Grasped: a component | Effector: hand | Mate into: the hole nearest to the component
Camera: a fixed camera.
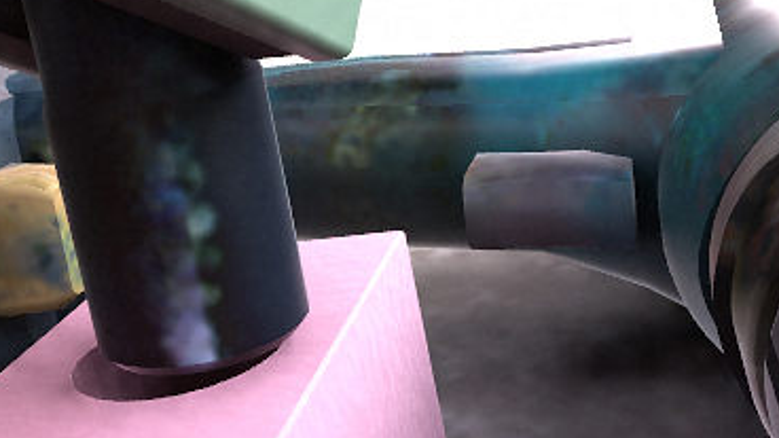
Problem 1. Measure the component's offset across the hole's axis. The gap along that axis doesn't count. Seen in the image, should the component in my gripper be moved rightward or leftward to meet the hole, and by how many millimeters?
Leftward, 3.4 mm
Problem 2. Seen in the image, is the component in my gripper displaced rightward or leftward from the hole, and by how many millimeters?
Rightward, 3.4 mm
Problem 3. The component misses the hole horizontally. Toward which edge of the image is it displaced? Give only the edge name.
right
